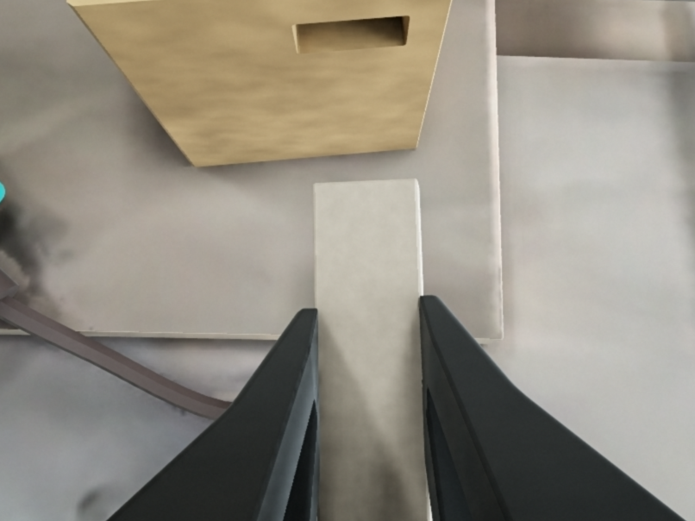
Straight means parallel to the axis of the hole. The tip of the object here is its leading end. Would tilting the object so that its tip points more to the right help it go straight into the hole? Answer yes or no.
no
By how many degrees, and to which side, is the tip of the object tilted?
4° to the right
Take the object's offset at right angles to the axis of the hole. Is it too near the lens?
No
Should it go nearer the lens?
Yes
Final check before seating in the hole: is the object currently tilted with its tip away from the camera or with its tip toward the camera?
It is tilted with its tip 7° toward the camera.
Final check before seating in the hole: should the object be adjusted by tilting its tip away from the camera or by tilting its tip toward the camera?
It should be adjusted by tilting its tip 7° away from the camera.
